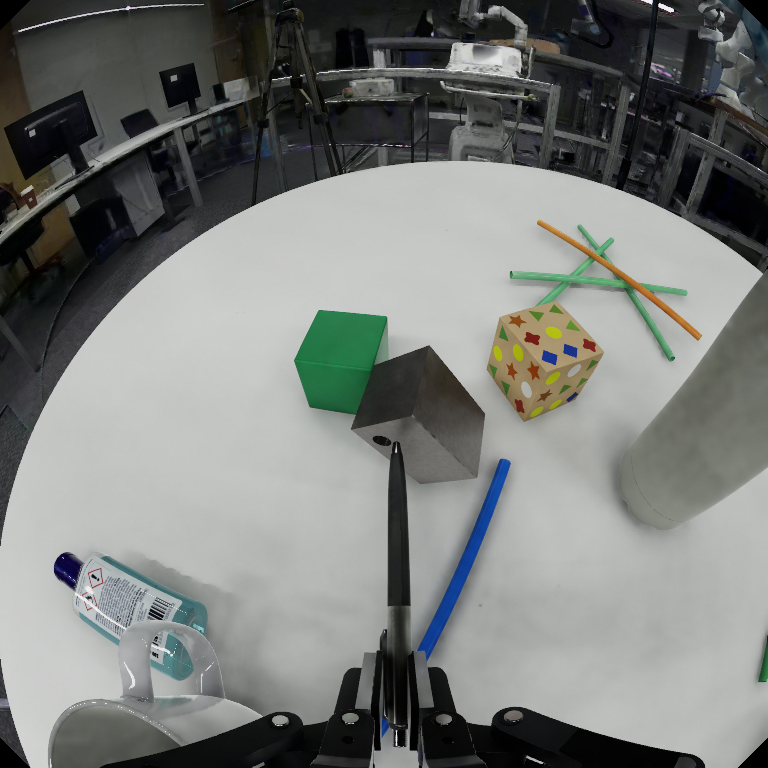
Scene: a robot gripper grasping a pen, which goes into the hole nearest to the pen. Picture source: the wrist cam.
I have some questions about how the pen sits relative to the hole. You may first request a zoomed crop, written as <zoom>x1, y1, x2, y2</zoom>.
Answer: <zoom>360, 400, 460, 500</zoom>
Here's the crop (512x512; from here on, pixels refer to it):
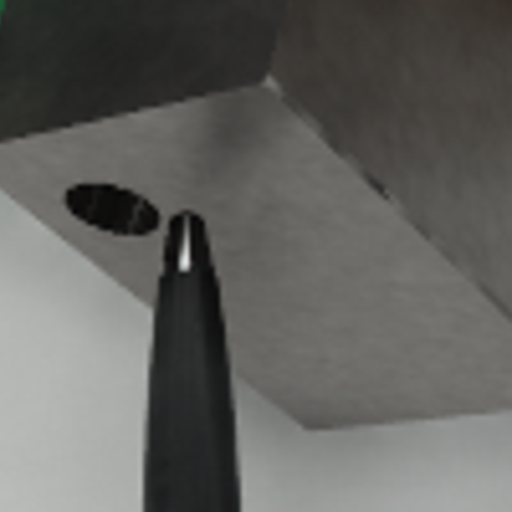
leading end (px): (186, 218)
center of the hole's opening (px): (112, 209)
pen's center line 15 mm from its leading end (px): (189, 359)
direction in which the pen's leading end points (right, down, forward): [0.00, -0.75, 0.66]
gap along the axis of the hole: 3.4 mm
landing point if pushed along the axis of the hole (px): (194, 188)
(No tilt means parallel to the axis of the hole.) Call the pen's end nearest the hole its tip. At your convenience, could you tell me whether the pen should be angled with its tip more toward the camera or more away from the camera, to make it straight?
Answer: Toward
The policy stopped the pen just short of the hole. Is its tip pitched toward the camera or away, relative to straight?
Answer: Its tip is pitched away from the camera.
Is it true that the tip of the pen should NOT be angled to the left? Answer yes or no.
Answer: yes
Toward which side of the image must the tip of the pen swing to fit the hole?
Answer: Right
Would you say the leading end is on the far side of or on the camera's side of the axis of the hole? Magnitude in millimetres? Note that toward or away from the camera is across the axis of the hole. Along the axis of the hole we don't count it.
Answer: 8.8 mm to the camera's side
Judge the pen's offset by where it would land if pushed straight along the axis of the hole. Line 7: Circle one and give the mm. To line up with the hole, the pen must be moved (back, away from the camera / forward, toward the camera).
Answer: Back, away from the camera, 8.8 mm
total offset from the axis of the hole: 11.3 mm
